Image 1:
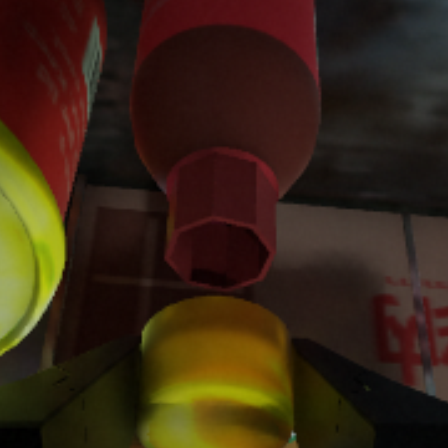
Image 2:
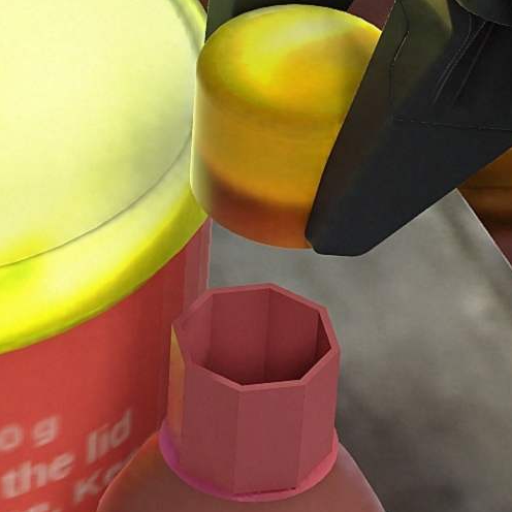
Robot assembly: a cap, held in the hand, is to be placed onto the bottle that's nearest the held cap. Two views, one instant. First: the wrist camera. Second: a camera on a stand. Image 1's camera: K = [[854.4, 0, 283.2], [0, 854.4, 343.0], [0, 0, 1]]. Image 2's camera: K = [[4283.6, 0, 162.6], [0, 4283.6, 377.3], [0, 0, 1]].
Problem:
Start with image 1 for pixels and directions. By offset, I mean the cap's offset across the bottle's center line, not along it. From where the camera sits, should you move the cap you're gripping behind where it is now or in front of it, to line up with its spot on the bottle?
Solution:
Behind
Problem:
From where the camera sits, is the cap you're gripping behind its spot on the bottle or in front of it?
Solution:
In front
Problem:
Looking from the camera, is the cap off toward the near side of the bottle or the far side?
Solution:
Near side
